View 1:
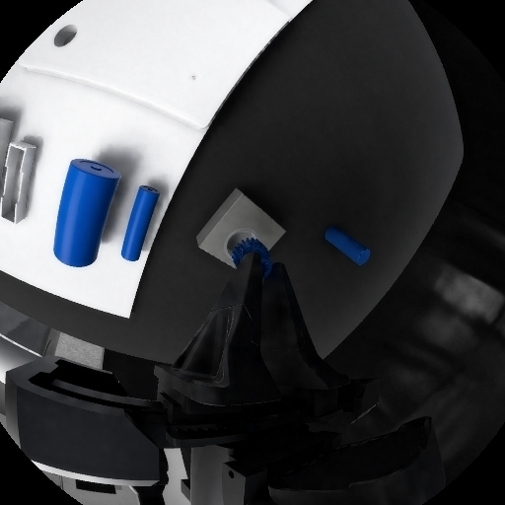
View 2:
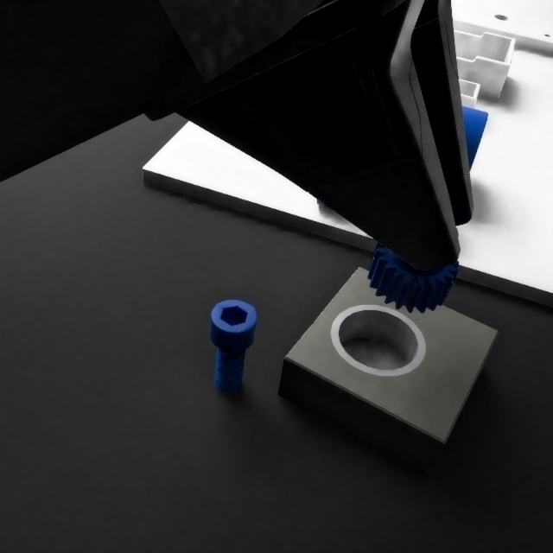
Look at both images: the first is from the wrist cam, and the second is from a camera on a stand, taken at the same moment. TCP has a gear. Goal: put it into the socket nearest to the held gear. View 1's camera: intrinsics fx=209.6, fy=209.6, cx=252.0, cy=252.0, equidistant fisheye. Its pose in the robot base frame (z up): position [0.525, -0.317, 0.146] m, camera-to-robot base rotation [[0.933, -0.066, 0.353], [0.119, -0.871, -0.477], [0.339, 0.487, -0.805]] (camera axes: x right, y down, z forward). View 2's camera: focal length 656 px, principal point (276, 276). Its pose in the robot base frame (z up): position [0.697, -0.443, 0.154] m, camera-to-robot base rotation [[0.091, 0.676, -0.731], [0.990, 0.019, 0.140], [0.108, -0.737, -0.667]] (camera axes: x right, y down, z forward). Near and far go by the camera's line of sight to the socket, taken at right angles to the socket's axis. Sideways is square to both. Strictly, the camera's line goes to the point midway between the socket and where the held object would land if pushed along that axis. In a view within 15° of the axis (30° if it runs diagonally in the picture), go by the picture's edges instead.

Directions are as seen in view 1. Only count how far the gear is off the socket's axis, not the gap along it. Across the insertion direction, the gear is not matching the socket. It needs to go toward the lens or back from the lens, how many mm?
Back from the lens, 5.2 mm.

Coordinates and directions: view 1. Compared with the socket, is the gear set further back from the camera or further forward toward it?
Further forward
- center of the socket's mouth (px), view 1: (242, 245)
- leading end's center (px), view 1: (247, 253)
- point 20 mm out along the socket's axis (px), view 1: (251, 259)
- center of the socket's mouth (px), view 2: (378, 338)
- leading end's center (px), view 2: (407, 283)
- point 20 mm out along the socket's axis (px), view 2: (394, 288)
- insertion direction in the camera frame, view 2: [-0.11, 0.74, 0.67]
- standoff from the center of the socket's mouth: 19.4 mm
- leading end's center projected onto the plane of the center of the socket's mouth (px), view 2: (391, 331)
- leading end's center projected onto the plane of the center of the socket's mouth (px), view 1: (239, 239)
